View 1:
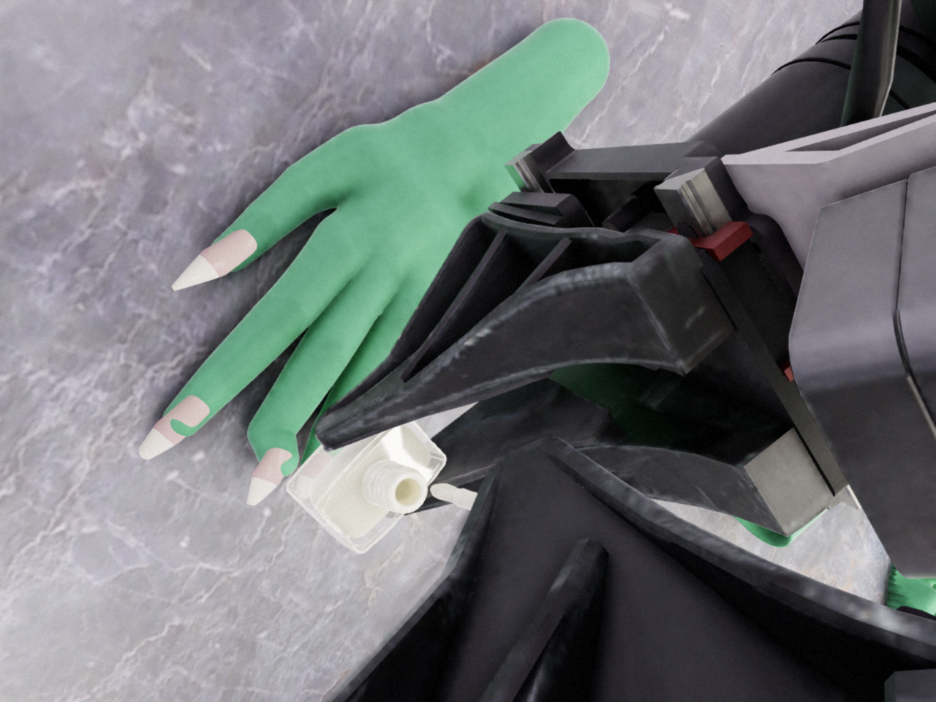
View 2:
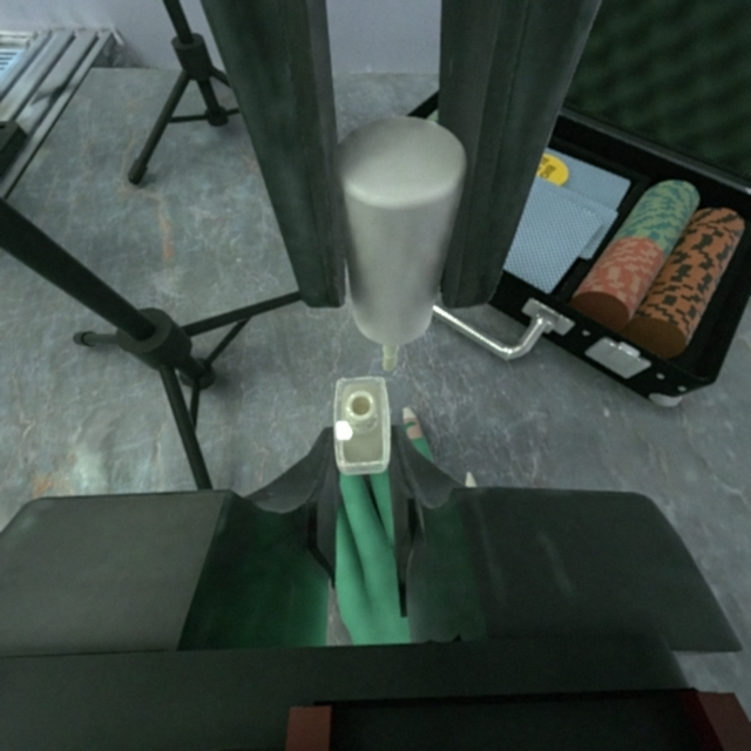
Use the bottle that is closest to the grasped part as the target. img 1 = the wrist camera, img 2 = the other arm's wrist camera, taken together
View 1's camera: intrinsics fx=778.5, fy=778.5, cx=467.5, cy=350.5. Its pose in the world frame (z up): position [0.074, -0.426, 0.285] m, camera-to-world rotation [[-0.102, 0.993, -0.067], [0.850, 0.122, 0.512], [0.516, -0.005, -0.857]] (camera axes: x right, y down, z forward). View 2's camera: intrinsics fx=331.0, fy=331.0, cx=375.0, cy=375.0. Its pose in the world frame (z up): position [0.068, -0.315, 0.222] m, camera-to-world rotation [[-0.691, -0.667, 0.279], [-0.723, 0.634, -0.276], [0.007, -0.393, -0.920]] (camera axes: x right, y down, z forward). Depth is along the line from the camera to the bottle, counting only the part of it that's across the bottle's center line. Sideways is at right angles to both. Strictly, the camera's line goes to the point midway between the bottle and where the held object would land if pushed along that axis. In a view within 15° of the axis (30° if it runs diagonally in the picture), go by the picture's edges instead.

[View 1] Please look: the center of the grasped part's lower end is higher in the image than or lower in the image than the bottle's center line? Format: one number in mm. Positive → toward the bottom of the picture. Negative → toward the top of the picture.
-2.5

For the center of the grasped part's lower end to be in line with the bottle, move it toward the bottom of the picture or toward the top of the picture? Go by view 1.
down

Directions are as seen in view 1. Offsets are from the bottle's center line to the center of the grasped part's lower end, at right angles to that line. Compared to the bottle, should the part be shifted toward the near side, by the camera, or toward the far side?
Toward the far side, 8.6 mm.

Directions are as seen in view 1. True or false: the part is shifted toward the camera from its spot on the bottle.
True

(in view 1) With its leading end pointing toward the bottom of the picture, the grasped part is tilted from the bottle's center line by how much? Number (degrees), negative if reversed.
-0.9

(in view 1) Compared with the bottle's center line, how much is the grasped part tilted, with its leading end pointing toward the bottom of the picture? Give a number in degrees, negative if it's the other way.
-0.9
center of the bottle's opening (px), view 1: [408, 491]
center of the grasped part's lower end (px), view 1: [435, 488]
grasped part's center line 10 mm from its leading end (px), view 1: [459, 496]
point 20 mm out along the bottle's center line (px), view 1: [448, 505]
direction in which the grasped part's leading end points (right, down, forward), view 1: [-0.53, -0.02, 0.85]
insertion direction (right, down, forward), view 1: [-0.52, 0.00, 0.86]
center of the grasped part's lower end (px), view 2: [389, 368]
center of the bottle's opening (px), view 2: [361, 405]
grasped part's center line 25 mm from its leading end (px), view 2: [392, 317]
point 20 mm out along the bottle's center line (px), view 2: [358, 384]
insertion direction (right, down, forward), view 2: [-0.01, 0.39, 0.92]
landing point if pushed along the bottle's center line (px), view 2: [386, 399]
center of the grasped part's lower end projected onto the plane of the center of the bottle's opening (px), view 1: [381, 472]
